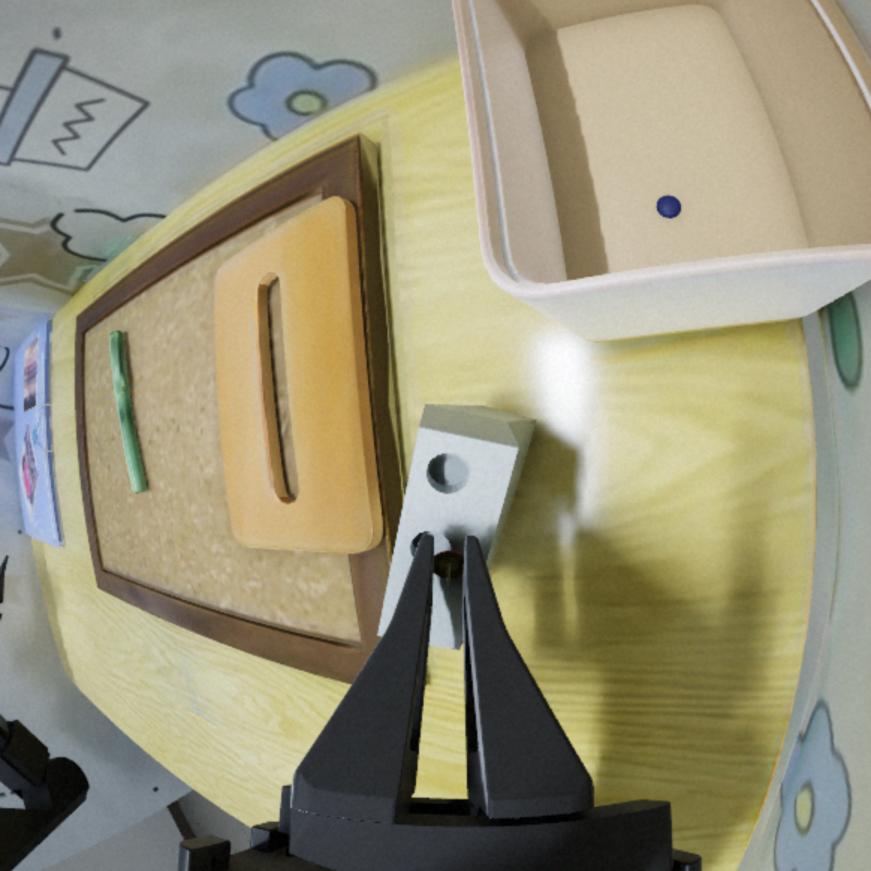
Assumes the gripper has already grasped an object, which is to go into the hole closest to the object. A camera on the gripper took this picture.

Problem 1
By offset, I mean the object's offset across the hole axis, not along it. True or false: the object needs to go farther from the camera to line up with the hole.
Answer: False
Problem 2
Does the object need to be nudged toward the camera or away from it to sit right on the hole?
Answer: Toward it
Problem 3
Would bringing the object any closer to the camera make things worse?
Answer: No
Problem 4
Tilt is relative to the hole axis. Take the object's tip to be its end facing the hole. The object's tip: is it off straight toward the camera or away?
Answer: Toward, by 9°.
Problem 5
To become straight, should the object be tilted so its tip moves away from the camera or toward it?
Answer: It should be tilted so its tip moves away from the camera.
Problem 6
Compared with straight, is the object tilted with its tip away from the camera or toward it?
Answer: It's tilted with its tip toward the camera.
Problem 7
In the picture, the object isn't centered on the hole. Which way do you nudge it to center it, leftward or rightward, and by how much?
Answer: Leftward, 5.7 mm
